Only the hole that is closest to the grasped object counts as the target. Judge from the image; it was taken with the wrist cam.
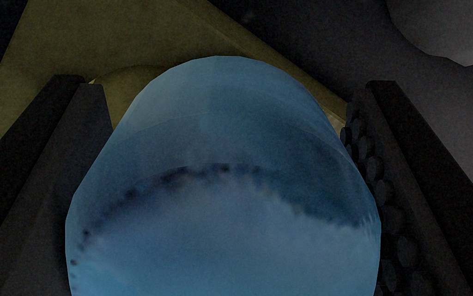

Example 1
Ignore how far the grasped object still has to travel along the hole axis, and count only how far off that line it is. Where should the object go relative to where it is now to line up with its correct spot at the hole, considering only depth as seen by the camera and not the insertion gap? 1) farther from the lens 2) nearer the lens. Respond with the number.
1
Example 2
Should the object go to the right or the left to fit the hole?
It should go to the left.
